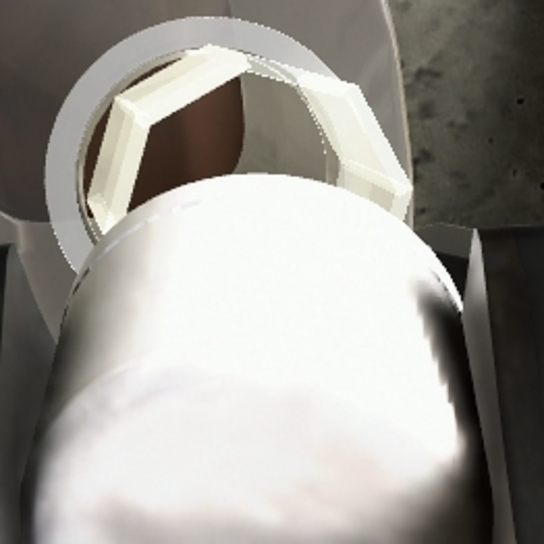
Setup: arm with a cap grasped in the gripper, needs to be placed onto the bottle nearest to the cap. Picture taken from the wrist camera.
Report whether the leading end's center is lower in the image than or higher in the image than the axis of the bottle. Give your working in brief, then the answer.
Leading end at [266, 349], bottle at [263, 211]
Gap along the axis ≈ 9.8 mm
Pushed straight on, it lands at [242, 320]
Its miss has a component of 108.0 px toward the bottom of the picture
Scale that way ≈ 11.71 px/mm
Offset = 108.0 / 11.71 = 9.2 mm
Answer: Lower
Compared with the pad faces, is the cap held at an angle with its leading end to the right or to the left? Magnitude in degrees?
Right, 2°
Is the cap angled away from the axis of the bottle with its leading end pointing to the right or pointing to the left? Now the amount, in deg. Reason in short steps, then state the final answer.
Leading end at [266, 349]
20 mm back along its center line: [258, 521]
If it were straight, that would be at [331, 429]
The difference has a component of 67.5 px to the left
At about 15.2 px/mm, that's 67.5 / 15.2 = 4.4 mm
Its rear end leans asin(4.4 / 20) = 13° that way, so its leading end points to the right
Answer: Right, 13°
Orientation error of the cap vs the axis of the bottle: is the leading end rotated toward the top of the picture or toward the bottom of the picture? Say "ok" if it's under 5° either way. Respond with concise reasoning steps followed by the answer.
Leading end at [266, 349]
20 mm back along its center line: [258, 521]
If it were straight, that would be at [331, 429]
The difference has a component of 95.3 px toward the bottom of the picture
At about 14.98 px/mm, that's 95.3 / 14.98 = 6.4 mm
Its rear end leans asin(6.4 / 20) = 19° that way, so its leading end points toward the top of the picture
Answer: Up
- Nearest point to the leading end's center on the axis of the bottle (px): [289, 231]
